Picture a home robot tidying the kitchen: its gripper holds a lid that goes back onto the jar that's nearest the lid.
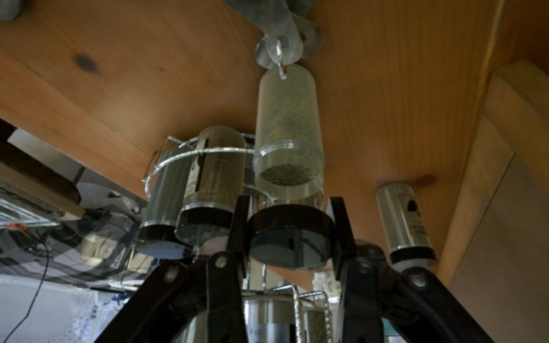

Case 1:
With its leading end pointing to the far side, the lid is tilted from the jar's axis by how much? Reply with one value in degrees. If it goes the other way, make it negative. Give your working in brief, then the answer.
If it were straight, the lid would be seen about 67° from end-on
It's seen about 60° from end-on
Its tail end leans 67 - 60 = 7° to the near side, so its leading end points to the far side
Answer: 7
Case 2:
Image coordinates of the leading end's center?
(290, 228)
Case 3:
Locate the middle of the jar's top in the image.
(289, 183)
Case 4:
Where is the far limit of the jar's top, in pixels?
(289, 200)
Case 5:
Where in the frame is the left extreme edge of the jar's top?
(254, 184)
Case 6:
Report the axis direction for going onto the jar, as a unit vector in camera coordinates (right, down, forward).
[0.01, -0.82, 0.58]
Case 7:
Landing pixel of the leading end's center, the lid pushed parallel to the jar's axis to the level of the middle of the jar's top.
(289, 183)
